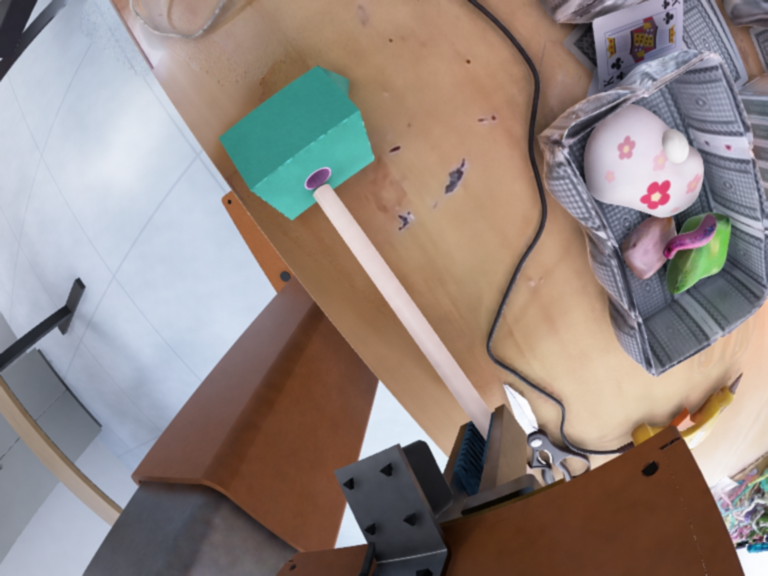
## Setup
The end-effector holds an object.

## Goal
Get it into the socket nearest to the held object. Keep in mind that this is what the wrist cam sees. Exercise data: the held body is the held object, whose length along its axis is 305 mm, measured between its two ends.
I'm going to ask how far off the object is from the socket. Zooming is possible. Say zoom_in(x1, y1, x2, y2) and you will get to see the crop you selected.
zoom_in(280, 160, 380, 260)
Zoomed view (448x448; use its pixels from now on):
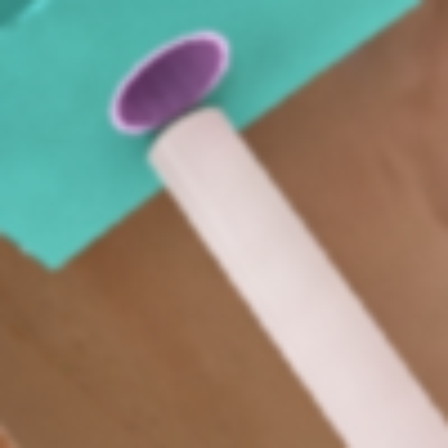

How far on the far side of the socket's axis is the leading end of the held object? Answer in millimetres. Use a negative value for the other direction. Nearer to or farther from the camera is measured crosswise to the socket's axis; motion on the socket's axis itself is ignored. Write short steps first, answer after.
Leading end at [185, 136], socket at [170, 83]
Gap along the axis ≈ 2.7 mm
Pushed straight in, it lands at [173, 120]
Its miss has a component of 32.2 px farther from the camera
Scale that way ≈ 3.69 px/mm
Offset = 32.2 / 3.69 = 8.7 mm
Final answer: 8.7
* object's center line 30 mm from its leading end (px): [319, 323]
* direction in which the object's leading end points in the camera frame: [-0.57, -0.81, 0.14]
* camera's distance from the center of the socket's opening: 18.9 cm
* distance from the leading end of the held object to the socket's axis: 9.0 mm
